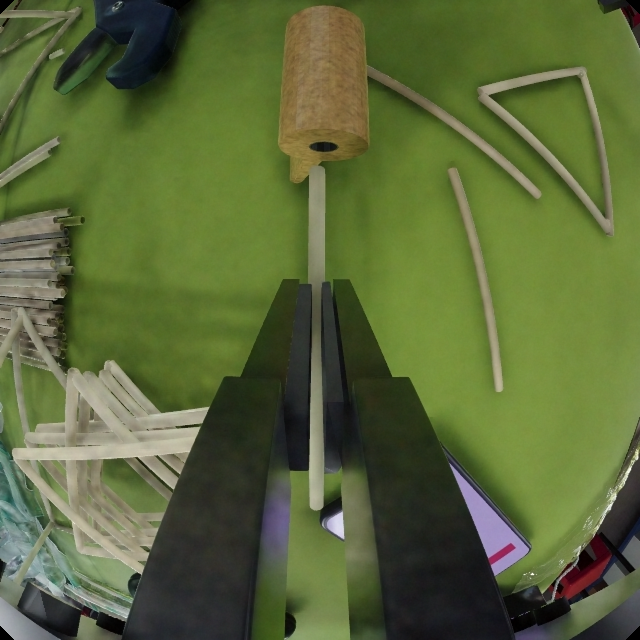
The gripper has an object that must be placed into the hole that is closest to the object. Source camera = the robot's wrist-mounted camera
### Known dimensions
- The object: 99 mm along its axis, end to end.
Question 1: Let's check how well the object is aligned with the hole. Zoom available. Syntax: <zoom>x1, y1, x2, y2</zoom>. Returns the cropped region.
<zoom>190, 100, 370, 280</zoom>
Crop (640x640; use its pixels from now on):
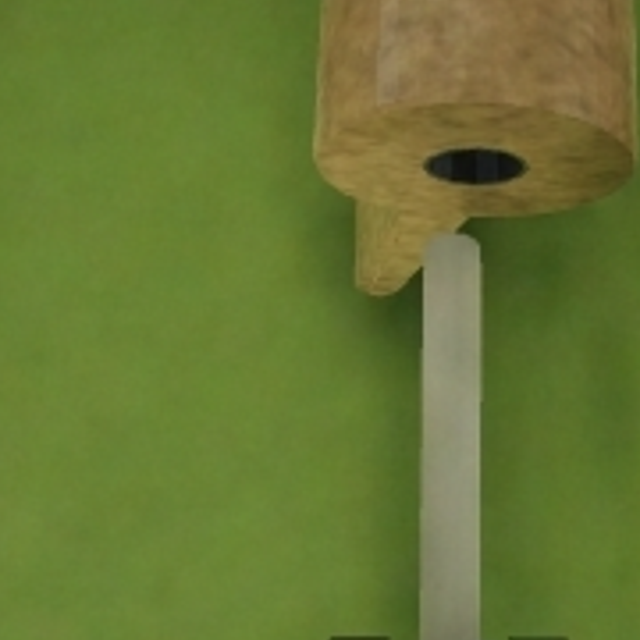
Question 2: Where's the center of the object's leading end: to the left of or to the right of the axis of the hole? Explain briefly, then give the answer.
Leading end at (452, 241), hole at (475, 167)
Gap along the axis ≈ 4.9 mm
Pushed straight in, it lands at (453, 182)
Its miss has a component of 22.5 px to the left
Scale that way ≈ 13.47 px/mm
Offset = 22.5 / 13.47 = 1.7 mm
Answer: Left
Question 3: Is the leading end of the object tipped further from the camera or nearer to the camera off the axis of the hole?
Further
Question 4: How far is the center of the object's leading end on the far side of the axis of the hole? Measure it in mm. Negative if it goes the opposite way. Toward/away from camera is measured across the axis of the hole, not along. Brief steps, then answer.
Leading end at (452, 241), hole at (475, 167)
Gap along the axis ≈ 4.9 mm
Pushed straight in, it lands at (453, 182)
Its miss has a component of 16.0 px further from the camera
Scale that way ≈ 4.71 px/mm
Offset = 16.0 / 4.71 = 3.4 mm
Answer: 3.4
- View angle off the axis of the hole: 68 degrees
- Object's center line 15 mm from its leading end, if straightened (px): (449, 432)
